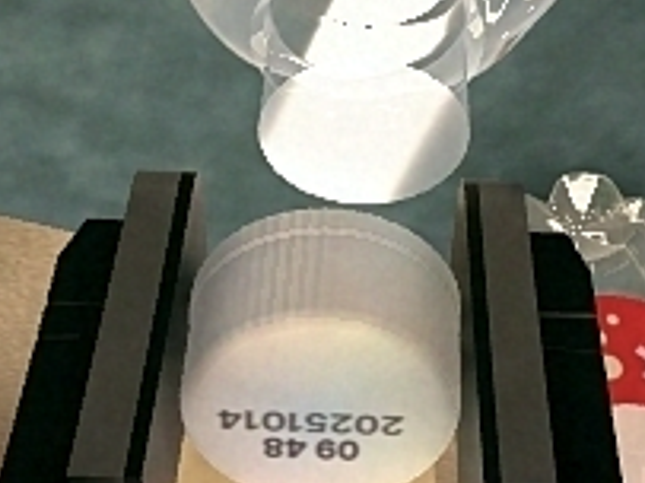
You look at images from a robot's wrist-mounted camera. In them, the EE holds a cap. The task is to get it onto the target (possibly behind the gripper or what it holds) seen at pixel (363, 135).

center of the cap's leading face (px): (326, 310)
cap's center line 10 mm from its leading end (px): (322, 380)
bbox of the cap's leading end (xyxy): [191, 207, 461, 402]
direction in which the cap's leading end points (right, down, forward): [-0.01, -0.51, 0.86]
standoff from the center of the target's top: 17.1 mm
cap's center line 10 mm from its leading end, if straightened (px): (321, 389)
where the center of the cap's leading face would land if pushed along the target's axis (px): (333, 192)

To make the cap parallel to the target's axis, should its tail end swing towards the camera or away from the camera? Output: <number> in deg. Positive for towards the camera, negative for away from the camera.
-9.1

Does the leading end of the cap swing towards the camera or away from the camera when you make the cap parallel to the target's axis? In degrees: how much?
towards, 9.1°

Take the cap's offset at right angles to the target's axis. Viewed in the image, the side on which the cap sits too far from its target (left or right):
Left

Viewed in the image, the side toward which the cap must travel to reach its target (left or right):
Right

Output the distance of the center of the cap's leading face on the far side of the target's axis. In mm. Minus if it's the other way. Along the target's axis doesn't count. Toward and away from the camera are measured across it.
+10.6

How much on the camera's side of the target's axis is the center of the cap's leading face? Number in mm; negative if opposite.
-10.6
